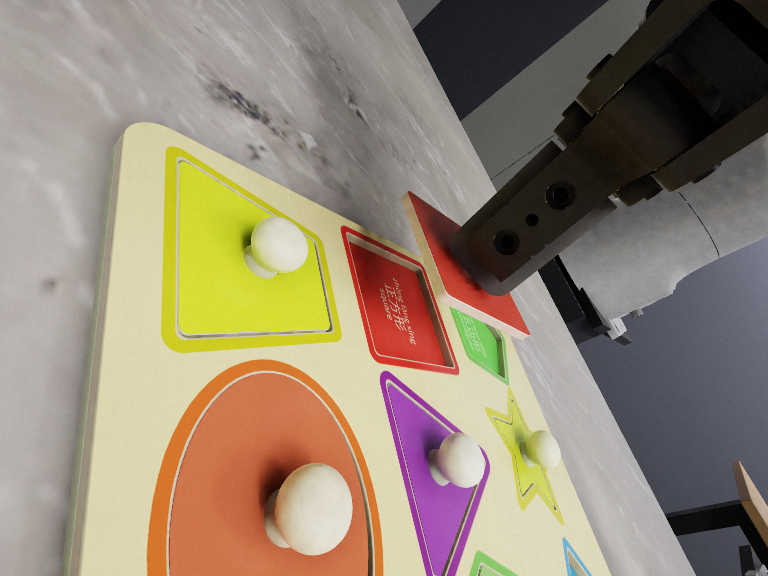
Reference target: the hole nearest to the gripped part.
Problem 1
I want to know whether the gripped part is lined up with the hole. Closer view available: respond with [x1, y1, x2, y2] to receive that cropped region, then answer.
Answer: [250, 130, 570, 450]
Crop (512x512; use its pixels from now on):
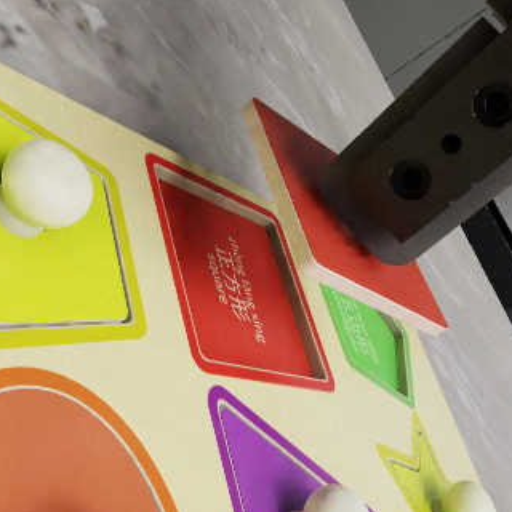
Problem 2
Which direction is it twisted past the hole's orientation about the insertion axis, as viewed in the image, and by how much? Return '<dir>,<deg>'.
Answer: clockwise,8
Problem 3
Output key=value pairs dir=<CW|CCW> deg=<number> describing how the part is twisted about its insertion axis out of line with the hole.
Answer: dir=CW deg=8
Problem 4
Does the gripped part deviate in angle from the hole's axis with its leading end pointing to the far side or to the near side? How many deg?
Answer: 0 degrees
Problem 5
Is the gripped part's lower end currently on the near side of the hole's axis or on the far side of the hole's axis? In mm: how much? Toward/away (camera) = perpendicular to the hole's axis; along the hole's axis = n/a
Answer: Near side, 1 mm
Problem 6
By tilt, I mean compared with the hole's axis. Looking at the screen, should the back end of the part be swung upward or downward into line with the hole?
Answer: downward
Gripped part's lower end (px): (338, 222)
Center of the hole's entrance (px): (244, 276)
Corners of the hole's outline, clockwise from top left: (153, 162), (274, 220), (328, 381), (202, 358)
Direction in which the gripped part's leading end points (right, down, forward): [-0.67, 0.57, 0.48]
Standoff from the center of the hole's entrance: 24 mm
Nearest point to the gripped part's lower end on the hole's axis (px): (338, 220)
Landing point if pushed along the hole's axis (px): (244, 278)
